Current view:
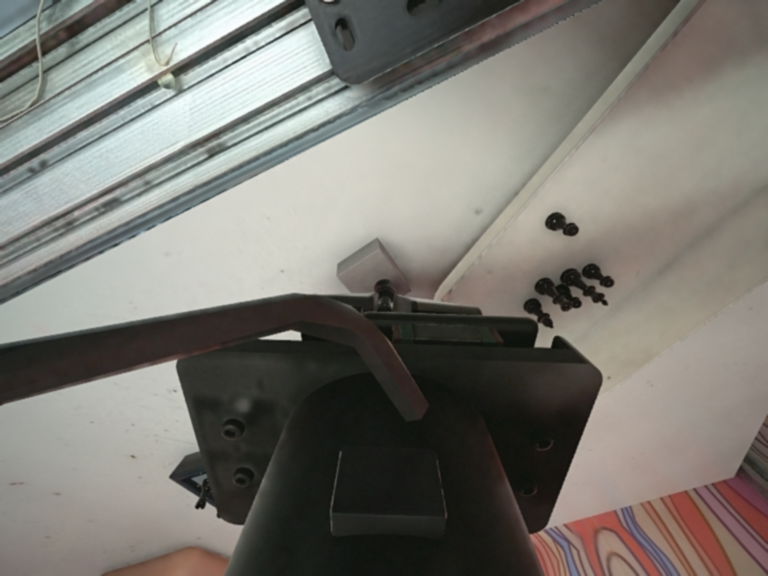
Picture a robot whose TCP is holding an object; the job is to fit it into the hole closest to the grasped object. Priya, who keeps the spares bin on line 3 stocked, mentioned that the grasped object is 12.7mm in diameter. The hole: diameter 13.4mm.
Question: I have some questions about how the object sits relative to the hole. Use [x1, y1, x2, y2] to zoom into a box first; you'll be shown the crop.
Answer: [320, 240, 420, 340]
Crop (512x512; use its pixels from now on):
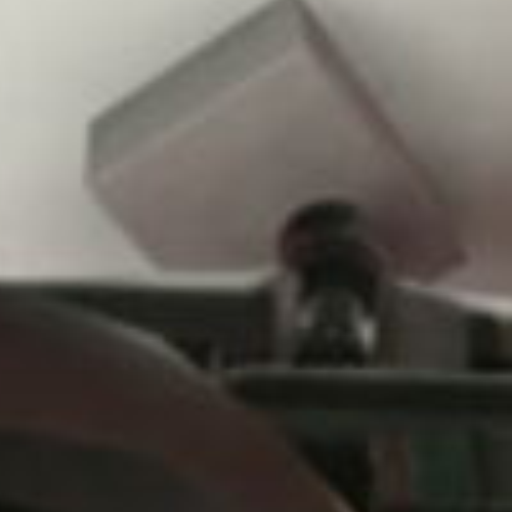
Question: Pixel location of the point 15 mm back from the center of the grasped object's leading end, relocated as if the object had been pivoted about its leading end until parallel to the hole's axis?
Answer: (349, 341)
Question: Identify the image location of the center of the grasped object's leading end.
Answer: (336, 272)
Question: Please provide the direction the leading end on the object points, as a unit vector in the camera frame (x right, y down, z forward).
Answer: [0.04, -0.51, 0.86]
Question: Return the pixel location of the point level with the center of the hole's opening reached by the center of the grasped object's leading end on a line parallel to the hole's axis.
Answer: (328, 231)
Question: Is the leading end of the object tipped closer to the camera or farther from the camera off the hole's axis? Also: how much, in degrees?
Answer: Farther, 2 deg
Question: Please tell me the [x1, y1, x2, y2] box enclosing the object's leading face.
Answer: [285, 228, 387, 314]
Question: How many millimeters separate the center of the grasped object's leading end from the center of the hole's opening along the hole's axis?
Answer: 9.9 mm
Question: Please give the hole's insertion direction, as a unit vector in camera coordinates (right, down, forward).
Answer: [-0.10, -0.52, 0.85]
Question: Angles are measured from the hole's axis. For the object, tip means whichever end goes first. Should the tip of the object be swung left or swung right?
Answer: It should be swung left.
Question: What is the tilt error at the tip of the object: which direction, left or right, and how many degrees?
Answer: Right, 8°
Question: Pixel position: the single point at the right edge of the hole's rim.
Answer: (379, 235)
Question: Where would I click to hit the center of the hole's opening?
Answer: (328, 244)
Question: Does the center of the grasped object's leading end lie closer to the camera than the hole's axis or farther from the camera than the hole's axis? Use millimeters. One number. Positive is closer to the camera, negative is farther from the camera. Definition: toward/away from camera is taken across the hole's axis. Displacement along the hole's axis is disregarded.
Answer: 2.0
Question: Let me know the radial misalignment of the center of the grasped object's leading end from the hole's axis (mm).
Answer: 2.0 mm
